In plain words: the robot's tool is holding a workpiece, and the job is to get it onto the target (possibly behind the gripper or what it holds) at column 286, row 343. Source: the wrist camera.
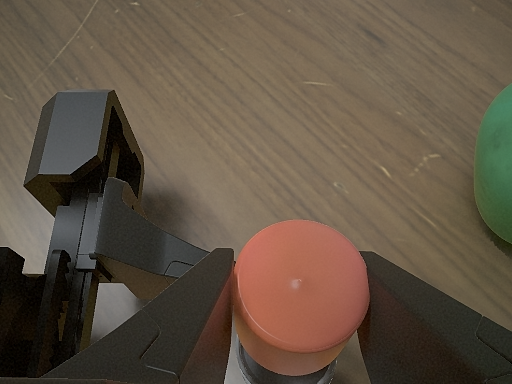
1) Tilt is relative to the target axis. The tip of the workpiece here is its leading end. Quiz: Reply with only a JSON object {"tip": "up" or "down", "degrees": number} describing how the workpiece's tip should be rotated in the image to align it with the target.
{"tip": "up", "degrees": 4}
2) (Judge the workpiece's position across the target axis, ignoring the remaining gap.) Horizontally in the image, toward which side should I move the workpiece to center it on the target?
The left.
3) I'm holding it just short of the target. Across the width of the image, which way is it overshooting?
To the right.
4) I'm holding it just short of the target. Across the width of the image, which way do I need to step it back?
To the left.
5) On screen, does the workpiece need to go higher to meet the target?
No
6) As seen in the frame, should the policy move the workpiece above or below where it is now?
Below
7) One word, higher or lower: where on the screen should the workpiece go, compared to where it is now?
lower
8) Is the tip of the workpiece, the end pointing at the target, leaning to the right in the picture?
No
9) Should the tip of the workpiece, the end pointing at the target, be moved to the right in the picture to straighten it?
Yes
